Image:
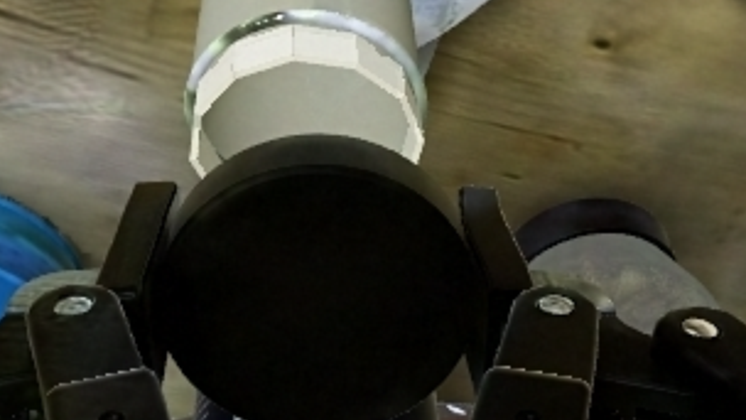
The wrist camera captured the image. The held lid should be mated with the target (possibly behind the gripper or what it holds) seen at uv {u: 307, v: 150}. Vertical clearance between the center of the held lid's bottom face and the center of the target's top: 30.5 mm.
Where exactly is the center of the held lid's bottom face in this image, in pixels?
[319, 269]
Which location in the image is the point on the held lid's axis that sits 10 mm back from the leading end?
[319, 301]
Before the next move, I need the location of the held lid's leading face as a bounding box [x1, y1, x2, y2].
[165, 133, 467, 389]
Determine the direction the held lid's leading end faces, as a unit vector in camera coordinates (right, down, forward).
[-0.09, -0.43, 0.90]
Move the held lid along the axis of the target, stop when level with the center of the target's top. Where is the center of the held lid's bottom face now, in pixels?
[318, 152]
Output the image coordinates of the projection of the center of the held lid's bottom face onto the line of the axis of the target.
[307, 268]
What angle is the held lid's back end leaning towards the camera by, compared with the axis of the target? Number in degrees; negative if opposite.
17
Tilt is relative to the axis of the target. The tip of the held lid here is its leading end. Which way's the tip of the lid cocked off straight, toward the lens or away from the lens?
Away
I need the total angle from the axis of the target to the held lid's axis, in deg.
17°
